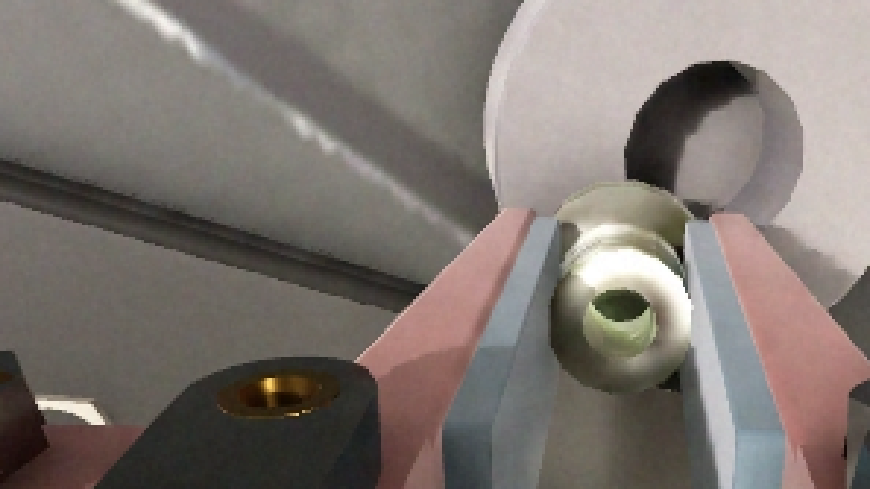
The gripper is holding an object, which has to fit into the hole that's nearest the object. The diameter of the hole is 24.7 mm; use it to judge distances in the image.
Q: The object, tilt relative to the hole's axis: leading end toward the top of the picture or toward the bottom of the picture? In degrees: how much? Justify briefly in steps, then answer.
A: Leading end at (622,269)
20 mm back along its center line: (621,306)
If it were straight, that would be at (655,320)
The difference has a component of 15.0 px toward the top of the picture
At about 8.16 px/mm, that's 15.0 / 8.16 = 1.8 mm
Its rear end leans asin(1.8 / 20) = 5° that way, so its leading end points toward the bottom of the picture
Final answer: 5° down
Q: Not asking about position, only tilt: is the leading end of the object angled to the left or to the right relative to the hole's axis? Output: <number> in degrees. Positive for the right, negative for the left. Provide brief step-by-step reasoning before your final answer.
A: Leading end at (622,269)
20 mm back along its center line: (621,306)
If it were straight, that would be at (655,320)
The difference has a component of 33.0 px to the left
At about 8.47 px/mm, that's 33.0 / 8.47 = 3.9 mm
Its rear end leans asin(3.9 / 20) = 11° that way, so its leading end points to the right
Final answer: 11
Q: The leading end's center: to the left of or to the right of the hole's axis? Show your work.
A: Leading end at (622,269), hole at (715,159)
Gap along the axis ≈ 2.8 mm
Pushed straight in, it lands at (618,263)
Its miss has a component of 93.6 px to the left
Scale that way ≈ 7.12 px/mm
Offset = 93.6 / 7.12 = 13.1 mm
Final answer: Left
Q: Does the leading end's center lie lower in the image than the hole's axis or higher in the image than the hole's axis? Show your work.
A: Leading end at (622,269), hole at (715,159)
Gap along the axis ≈ 2.8 mm
Pushed straight in, it lands at (618,263)
Its miss has a component of 100.3 px toward the bottom of the picture
Scale that way ≈ 7.28 px/mm
Offset = 100.3 / 7.28 = 13.8 mm
Final answer: Lower
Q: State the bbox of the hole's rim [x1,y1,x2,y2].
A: [623, 59, 803, 250]
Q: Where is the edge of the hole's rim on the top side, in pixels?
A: (720,58)
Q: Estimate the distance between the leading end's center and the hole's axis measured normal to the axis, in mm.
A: 19.0
